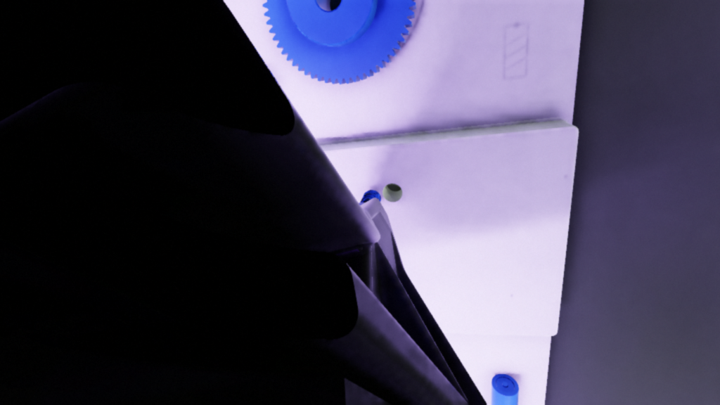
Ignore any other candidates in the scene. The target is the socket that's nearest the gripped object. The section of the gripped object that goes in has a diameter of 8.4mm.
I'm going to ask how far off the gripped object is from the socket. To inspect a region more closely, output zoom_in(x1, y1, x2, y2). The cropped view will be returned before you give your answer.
zoom_in(330, 140, 430, 240)
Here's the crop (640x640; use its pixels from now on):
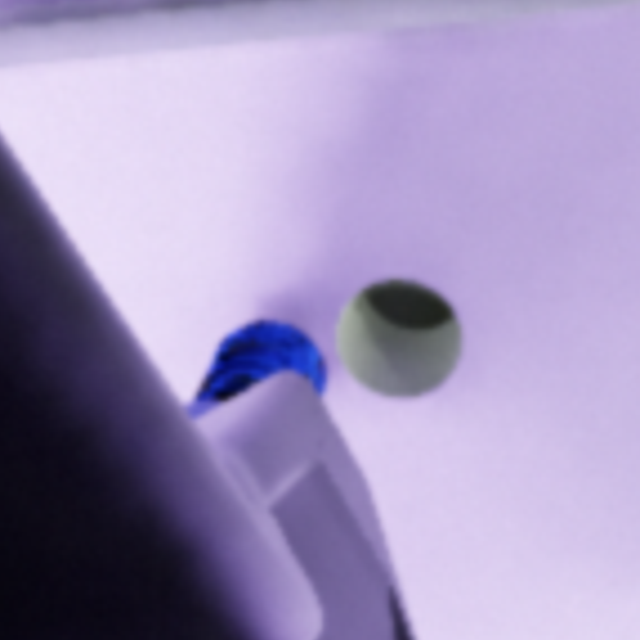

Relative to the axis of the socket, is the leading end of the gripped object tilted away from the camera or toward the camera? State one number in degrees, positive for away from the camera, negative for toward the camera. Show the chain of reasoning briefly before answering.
If it were straight, the gripped object would be seen about 24° from end-on
It's seen about 24° from end-on
Its back end leans 24 - 24 = 0°
Answer: 0

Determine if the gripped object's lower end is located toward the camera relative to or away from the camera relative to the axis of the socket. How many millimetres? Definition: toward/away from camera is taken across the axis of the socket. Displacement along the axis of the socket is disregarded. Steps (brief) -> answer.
Leading end at (270, 372), socket at (399, 339)
Gap along the axis ≈ 3.7 mm
Pushed straight in, it lands at (278, 353)
Its miss has a component of 52.5 px away from the camera
Scale that way ≈ 12.71 px/mm
Offset = 52.5 / 12.71 = 4.1 mm
Answer: 4.1 mm away
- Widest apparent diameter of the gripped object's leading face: 116 px
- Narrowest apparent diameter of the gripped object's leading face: 105 px
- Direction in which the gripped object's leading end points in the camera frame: [0.19, -0.39, 0.90]
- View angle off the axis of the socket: 22 deg
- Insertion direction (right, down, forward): [0.19, -0.38, 0.90]
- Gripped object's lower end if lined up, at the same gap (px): (394, 358)
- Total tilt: 0 deg
